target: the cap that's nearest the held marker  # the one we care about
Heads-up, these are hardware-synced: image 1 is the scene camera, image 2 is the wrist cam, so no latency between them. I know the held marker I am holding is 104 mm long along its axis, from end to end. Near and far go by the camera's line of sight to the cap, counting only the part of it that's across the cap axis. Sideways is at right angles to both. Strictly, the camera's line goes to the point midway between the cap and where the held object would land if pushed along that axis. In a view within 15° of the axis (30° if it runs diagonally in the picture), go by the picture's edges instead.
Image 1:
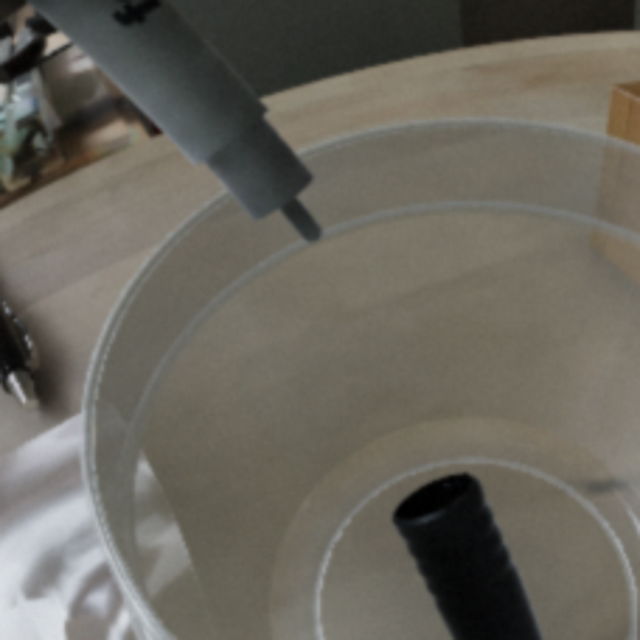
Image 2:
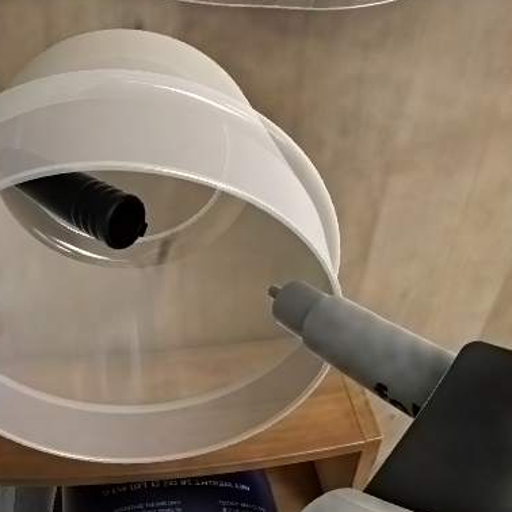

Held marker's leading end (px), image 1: [318, 240]
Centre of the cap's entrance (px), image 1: [433, 496]
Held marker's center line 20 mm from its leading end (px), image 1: [214, 118]
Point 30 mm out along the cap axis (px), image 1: [318, 284]
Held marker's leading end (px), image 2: [270, 289]
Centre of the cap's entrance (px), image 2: [126, 223]
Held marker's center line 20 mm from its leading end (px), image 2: [339, 332]
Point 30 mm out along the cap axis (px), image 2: [236, 275]
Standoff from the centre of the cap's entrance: 35.1 mm
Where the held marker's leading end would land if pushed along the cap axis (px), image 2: [140, 229]
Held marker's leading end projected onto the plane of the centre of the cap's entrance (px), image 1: [447, 477]

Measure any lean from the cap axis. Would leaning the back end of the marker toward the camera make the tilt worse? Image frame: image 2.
Yes

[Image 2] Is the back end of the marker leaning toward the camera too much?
Yes

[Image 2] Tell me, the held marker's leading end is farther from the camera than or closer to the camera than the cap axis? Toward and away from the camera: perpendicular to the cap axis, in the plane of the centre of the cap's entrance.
Farther

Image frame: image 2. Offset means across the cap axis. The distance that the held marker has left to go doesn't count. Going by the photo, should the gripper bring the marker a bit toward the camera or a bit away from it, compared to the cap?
A bit toward the camera, 5.1 mm.

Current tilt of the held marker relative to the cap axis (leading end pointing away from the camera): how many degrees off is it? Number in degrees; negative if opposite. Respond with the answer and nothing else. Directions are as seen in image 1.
22
